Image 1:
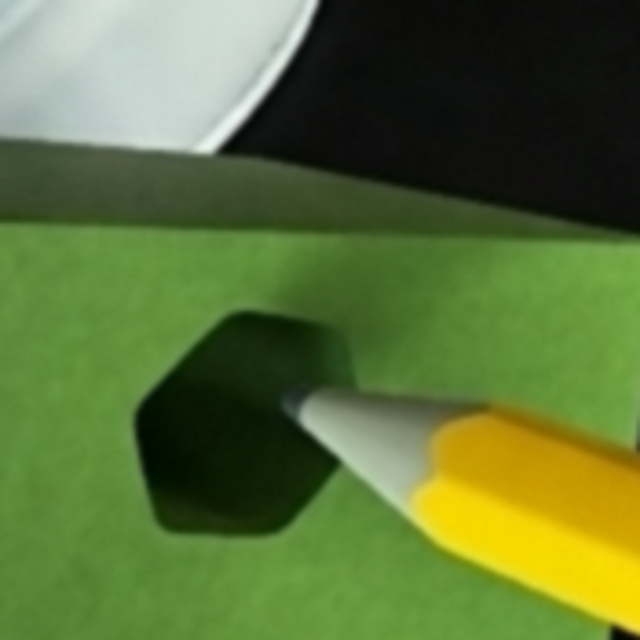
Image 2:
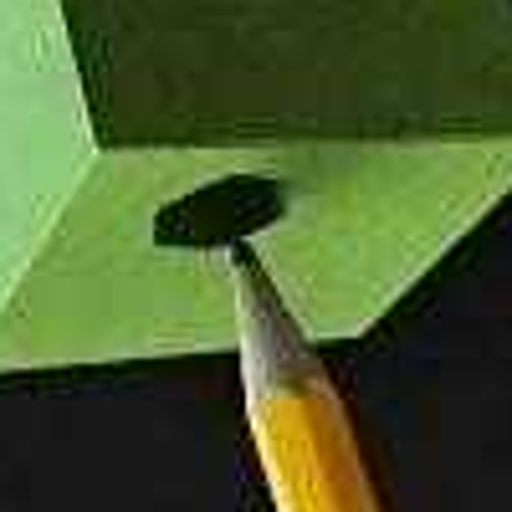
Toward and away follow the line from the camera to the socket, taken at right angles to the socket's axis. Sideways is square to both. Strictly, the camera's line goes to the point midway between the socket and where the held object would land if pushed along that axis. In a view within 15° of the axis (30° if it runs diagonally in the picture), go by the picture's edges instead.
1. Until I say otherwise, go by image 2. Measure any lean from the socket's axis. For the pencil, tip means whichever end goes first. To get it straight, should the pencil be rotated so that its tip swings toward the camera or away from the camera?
Away from the camera

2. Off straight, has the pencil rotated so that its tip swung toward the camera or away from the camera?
Toward the camera

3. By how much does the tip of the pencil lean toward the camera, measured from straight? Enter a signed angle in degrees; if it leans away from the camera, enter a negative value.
6°

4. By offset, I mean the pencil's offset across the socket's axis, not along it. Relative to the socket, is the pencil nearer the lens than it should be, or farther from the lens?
Nearer

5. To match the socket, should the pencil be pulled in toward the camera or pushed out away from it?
Pushed out

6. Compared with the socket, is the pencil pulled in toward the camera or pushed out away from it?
Pulled in
